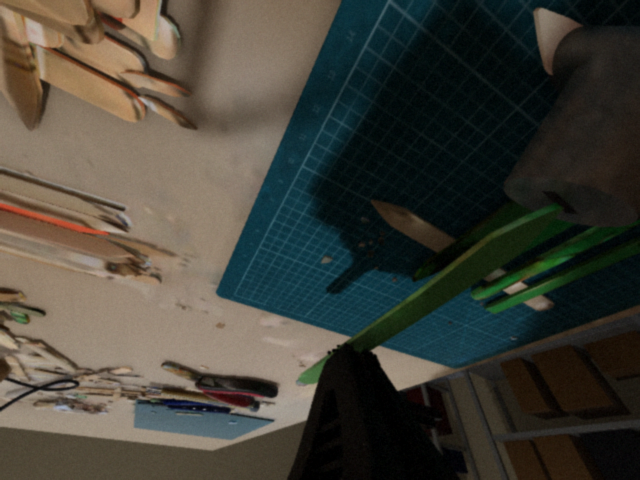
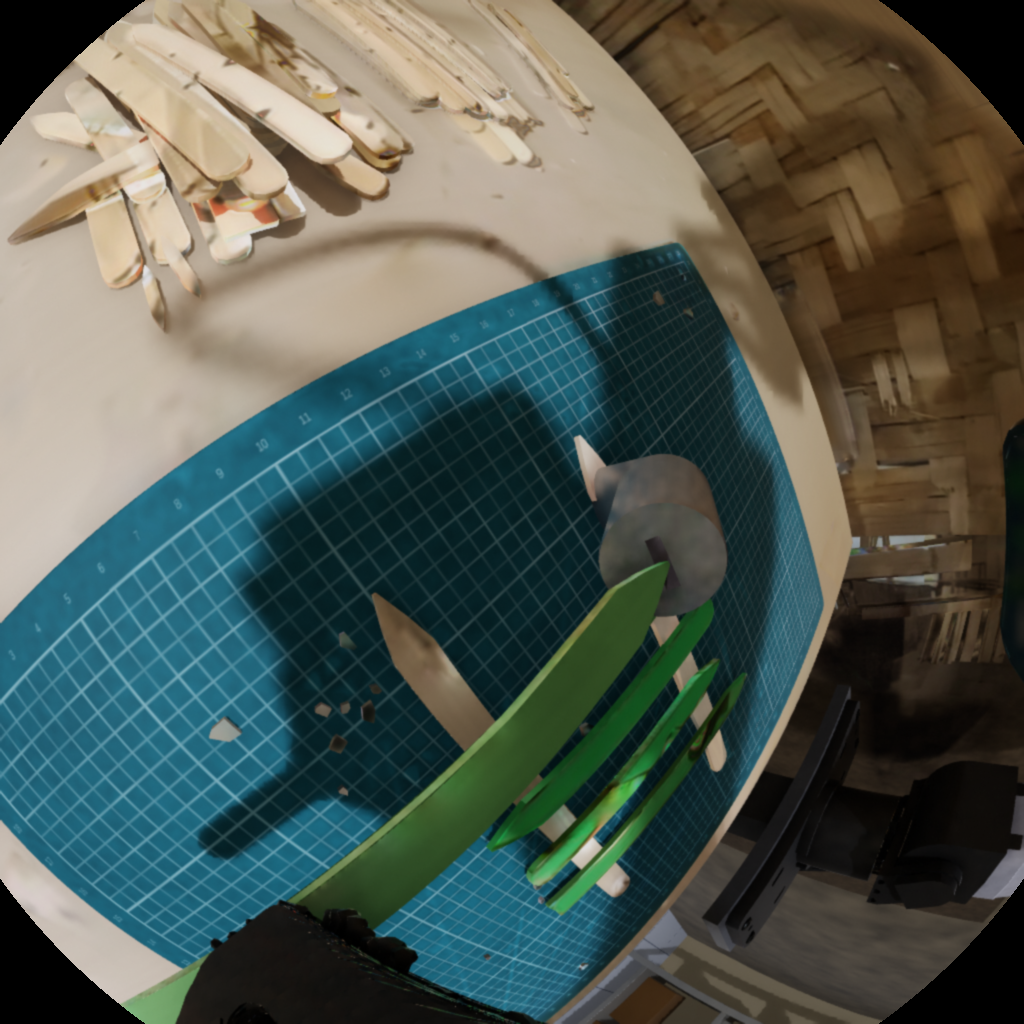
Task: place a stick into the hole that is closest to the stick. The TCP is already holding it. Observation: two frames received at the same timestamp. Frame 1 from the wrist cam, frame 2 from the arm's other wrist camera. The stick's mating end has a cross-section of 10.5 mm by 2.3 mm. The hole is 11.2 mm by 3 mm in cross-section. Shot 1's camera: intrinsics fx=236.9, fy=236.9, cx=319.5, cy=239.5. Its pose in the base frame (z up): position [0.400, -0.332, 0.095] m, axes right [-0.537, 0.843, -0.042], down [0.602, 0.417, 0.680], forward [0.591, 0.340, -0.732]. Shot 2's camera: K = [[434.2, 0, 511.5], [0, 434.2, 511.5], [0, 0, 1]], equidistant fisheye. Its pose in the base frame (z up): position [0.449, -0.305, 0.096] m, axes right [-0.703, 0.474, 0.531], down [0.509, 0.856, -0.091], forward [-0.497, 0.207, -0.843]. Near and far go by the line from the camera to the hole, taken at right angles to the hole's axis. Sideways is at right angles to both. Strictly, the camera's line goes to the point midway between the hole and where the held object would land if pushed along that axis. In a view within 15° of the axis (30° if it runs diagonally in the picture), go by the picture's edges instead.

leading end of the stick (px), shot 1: [560, 205]
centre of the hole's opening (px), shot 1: [560, 202]
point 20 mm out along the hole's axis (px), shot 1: [511, 275]
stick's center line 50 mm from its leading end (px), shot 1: [404, 312]
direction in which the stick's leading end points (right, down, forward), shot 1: [0.54, -0.66, -0.53]
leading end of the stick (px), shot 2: [664, 563]
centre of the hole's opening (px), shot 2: [663, 563]
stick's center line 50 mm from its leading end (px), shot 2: [467, 790]
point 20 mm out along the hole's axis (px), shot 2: [659, 632]
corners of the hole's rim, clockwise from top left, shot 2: [644, 540], [659, 535], [680, 585], [666, 590]
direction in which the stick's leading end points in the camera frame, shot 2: [0.65, -0.50, 0.57]
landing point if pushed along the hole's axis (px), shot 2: [665, 561]
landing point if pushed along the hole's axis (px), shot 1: [562, 202]

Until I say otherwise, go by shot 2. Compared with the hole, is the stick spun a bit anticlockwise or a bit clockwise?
anticlockwise

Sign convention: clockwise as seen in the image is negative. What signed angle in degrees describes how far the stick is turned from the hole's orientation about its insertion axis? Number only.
3

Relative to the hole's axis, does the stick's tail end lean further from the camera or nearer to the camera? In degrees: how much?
further, 11°

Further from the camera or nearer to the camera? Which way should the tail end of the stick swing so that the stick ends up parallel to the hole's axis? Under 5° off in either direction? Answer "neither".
nearer

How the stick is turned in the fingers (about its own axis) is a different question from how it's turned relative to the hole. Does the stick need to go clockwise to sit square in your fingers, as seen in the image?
Yes

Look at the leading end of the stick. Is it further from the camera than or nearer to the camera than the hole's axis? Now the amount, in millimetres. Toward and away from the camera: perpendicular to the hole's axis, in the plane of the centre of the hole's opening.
nearer, 1 mm

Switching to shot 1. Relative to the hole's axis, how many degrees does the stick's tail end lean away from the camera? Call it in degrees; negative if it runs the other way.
15

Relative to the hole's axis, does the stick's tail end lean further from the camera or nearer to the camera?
further

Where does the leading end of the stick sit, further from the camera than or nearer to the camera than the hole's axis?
nearer

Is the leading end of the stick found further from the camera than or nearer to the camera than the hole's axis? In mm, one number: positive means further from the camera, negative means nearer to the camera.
-1
